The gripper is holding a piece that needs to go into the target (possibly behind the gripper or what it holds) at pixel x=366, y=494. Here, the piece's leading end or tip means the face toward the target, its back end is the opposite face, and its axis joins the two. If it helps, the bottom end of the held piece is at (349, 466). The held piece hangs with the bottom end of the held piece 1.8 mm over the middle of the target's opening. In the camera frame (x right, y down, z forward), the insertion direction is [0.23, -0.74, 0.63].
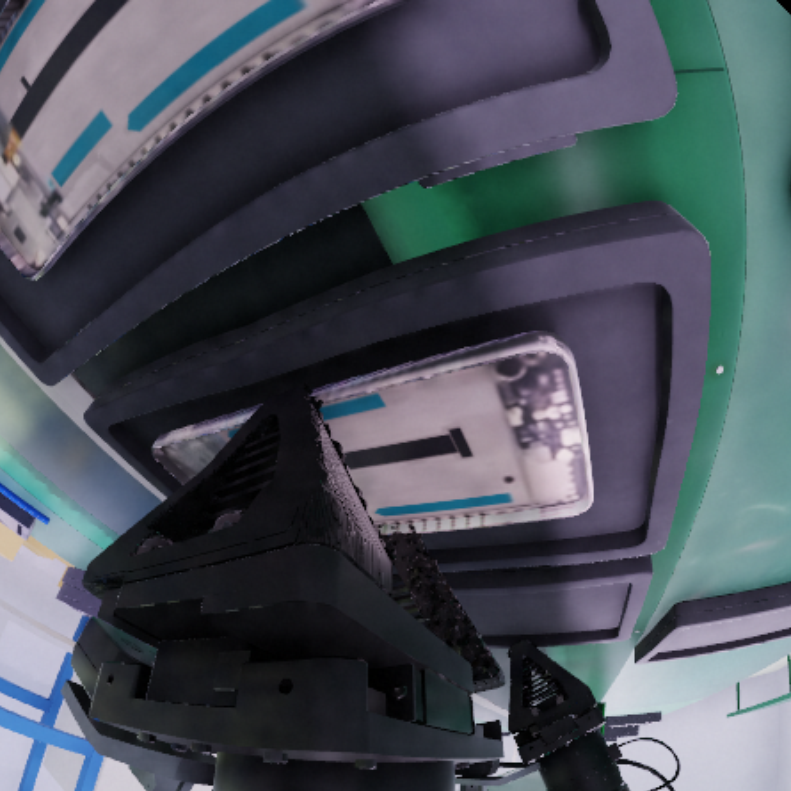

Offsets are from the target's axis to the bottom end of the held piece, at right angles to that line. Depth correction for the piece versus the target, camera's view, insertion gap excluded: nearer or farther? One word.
farther

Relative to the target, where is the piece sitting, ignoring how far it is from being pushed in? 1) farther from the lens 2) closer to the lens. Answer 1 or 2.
2

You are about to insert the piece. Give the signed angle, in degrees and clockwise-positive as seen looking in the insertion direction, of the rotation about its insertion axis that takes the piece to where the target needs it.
+2°

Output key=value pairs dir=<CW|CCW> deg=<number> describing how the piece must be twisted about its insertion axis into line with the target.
dir=CW deg=2

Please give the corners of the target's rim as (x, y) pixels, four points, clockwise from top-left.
(102, 427), (672, 274), (645, 545), (259, 561)

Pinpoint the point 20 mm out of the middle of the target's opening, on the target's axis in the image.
(355, 537)

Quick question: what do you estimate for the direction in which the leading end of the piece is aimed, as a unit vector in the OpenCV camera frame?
[0.23, -0.73, 0.65]

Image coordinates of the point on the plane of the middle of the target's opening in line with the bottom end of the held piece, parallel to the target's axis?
(350, 462)
